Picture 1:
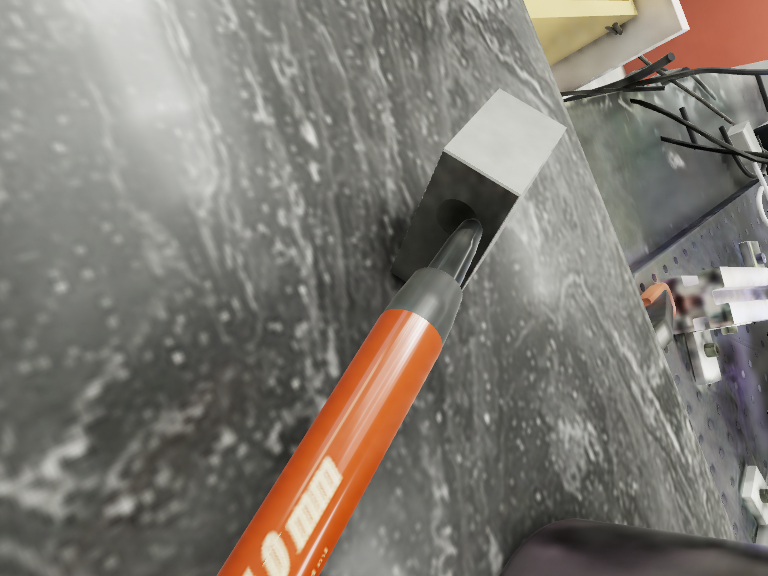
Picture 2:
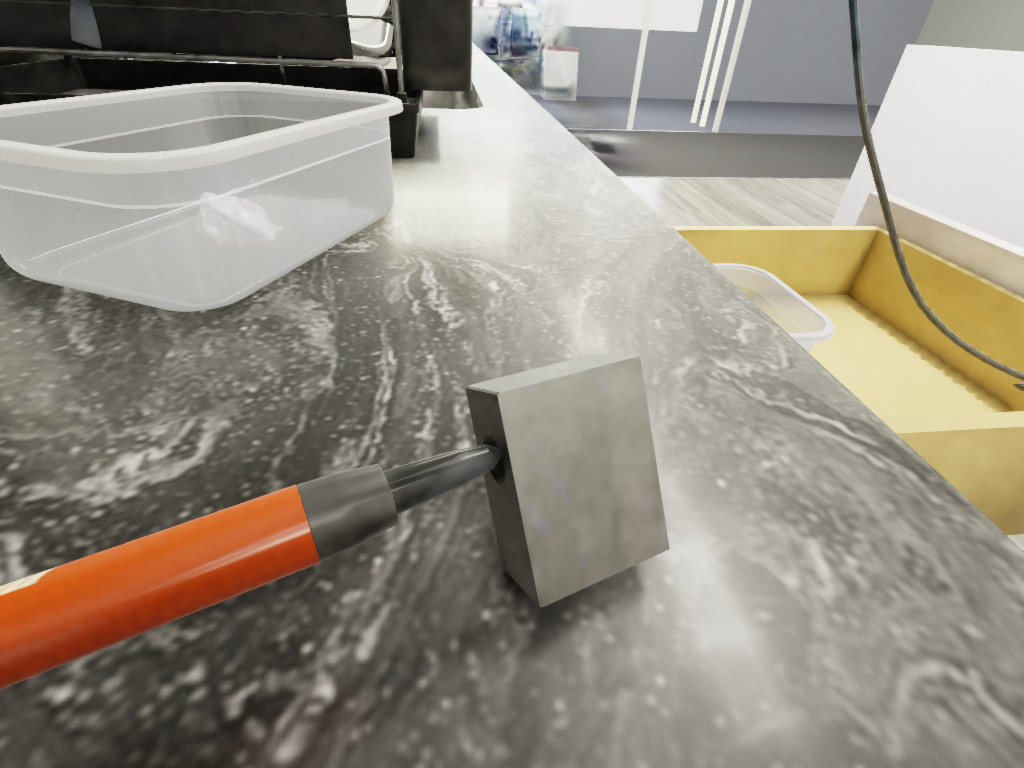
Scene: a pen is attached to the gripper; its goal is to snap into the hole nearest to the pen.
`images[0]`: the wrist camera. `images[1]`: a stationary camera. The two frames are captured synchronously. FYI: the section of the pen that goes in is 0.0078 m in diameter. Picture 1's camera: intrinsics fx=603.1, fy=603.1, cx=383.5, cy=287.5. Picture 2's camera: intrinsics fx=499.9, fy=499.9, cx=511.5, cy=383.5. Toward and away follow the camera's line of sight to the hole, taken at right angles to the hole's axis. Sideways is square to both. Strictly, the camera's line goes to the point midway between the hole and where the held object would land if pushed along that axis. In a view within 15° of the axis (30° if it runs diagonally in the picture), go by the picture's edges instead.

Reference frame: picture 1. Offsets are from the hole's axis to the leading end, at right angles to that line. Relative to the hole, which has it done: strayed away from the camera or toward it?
toward
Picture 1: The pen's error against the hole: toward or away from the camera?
Toward
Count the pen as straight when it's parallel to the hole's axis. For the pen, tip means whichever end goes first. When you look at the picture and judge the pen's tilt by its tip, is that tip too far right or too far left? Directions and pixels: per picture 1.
The tip is too far left.
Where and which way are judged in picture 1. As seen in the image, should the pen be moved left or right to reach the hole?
Left
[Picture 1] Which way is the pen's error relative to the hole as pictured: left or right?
Right
